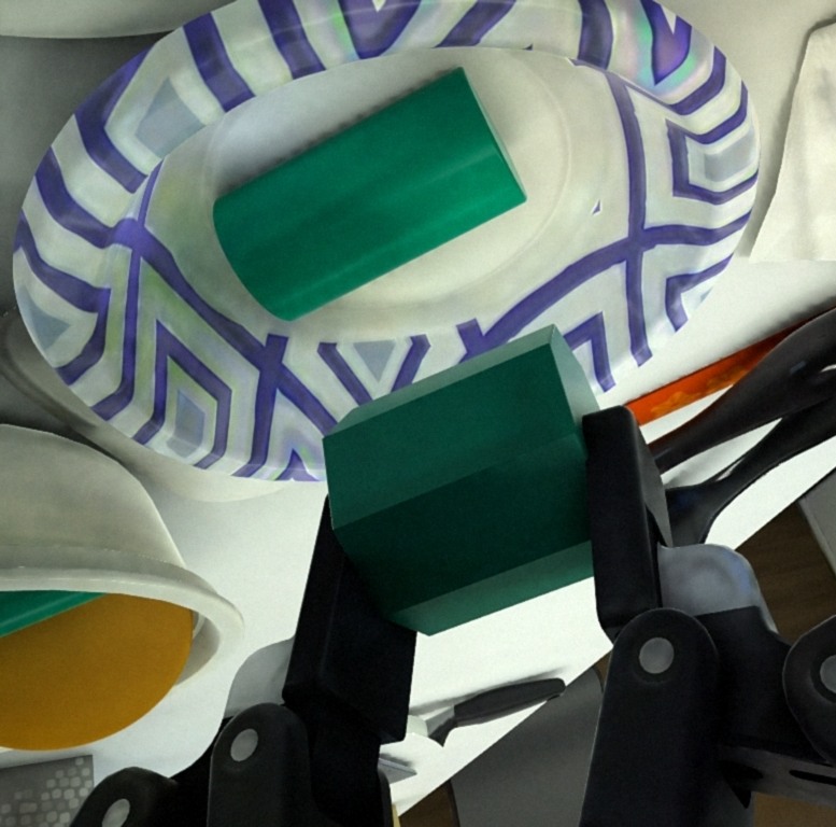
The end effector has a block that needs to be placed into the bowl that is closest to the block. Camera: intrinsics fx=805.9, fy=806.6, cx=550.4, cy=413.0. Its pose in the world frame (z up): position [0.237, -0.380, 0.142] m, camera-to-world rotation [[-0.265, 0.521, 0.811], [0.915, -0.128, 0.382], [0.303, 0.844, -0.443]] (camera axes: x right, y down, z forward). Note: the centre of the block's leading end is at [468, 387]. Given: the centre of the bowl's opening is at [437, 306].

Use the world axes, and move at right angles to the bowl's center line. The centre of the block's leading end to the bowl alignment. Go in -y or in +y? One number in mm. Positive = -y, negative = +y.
-4.2
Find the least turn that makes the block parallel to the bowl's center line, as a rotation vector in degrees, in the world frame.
[-4, 2, 0]
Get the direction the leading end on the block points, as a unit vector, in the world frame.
[0.04, 0.07, -1.00]
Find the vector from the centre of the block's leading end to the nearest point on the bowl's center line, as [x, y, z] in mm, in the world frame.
[15.6, 4.2, 0.0]
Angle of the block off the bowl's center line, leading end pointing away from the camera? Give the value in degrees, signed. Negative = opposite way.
3
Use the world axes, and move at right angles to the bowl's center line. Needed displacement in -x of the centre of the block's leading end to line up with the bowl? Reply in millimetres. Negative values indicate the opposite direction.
-15.6
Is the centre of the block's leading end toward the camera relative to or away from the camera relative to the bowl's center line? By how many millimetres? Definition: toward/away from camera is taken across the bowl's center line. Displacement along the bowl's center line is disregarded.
16.1 mm toward
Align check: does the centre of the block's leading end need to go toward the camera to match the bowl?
no
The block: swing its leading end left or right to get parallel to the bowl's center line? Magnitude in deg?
3° left
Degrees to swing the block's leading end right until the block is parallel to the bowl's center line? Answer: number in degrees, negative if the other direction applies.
-3
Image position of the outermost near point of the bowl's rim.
[358, 55]
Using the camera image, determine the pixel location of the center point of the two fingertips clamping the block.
[493, 472]
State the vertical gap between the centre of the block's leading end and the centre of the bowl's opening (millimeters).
30.9
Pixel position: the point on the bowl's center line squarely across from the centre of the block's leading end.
[474, 428]
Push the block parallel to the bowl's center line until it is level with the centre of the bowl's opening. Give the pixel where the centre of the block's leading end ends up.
[429, 259]
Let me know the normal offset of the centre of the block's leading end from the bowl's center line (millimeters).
16.1
